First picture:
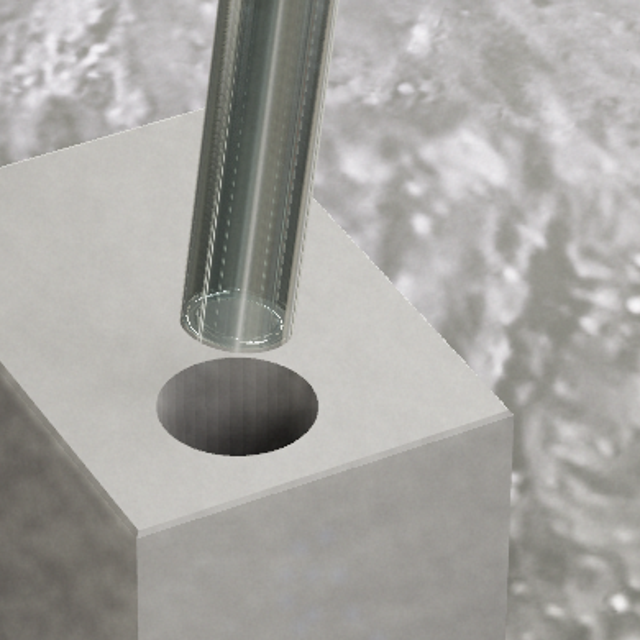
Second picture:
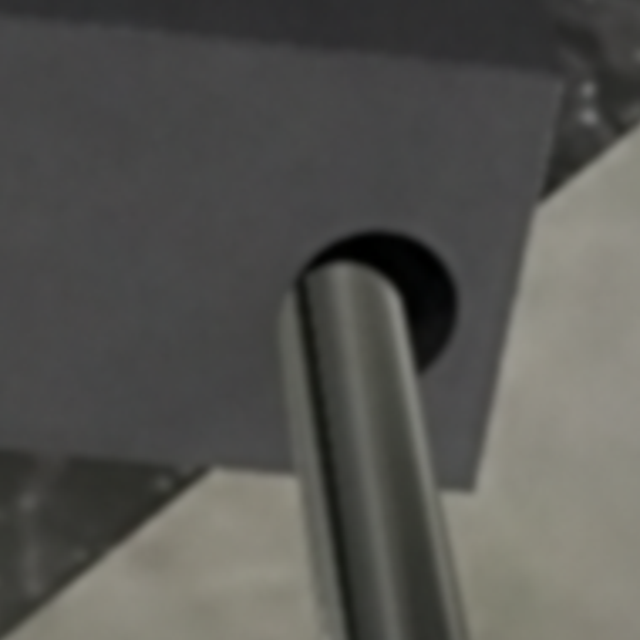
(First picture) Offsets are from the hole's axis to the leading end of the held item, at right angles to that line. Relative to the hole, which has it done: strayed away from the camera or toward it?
away

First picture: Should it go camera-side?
Yes.

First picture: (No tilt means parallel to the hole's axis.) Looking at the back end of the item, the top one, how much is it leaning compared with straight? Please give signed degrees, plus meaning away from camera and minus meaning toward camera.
+5.3°

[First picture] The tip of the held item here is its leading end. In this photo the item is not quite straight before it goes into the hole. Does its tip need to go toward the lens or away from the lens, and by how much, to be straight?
Away from the lens, 5.3°

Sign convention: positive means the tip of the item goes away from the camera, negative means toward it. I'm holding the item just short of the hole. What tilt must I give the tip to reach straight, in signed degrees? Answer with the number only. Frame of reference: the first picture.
5.3

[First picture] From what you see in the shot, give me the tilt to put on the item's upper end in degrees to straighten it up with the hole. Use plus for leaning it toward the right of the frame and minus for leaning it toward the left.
-6.3°

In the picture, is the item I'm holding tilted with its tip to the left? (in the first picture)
Yes

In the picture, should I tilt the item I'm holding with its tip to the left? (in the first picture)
No
